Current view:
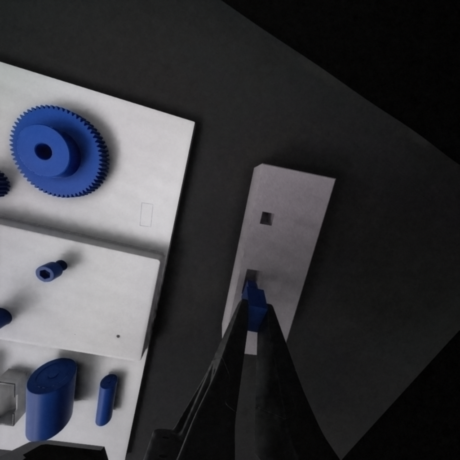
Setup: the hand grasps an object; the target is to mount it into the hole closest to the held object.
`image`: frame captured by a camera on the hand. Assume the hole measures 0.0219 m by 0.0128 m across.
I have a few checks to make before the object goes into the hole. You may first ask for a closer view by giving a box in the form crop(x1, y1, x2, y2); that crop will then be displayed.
crop(200, 260, 300, 360)
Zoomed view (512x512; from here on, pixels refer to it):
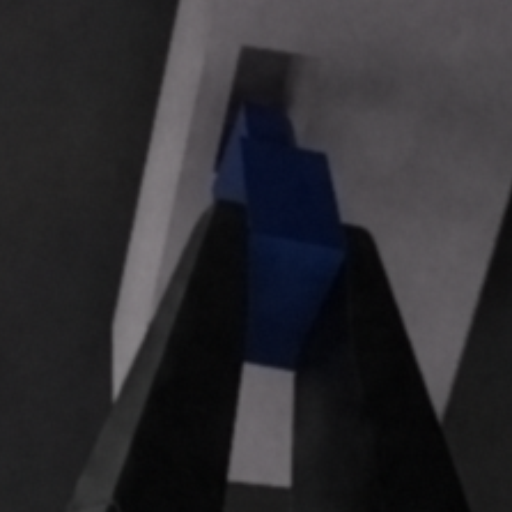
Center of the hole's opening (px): (266, 115)
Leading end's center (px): (253, 151)
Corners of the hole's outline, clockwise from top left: (241, 44), (322, 57), (291, 183), (212, 172)
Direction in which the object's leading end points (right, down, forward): [0.00, -0.41, 0.91]
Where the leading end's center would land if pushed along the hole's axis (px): (245, 121)
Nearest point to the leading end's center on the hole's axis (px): (276, 144)
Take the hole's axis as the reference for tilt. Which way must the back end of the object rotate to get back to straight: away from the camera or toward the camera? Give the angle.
Toward the camera, 9°
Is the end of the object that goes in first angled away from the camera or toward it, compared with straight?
toward
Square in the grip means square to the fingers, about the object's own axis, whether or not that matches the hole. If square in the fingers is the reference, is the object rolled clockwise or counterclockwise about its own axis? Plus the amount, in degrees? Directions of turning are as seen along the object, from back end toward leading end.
Counterclockwise, 1°
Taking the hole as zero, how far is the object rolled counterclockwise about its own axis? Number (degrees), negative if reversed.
-3
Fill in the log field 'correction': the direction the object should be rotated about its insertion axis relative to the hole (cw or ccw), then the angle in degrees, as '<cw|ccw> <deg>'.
ccw 3
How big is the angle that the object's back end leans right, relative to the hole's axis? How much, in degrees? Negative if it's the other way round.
-6
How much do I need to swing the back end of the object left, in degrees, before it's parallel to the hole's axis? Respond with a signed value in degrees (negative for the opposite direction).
-6
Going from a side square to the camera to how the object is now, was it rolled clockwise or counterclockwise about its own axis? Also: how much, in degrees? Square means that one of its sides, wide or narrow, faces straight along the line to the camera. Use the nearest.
Clockwise, 22°
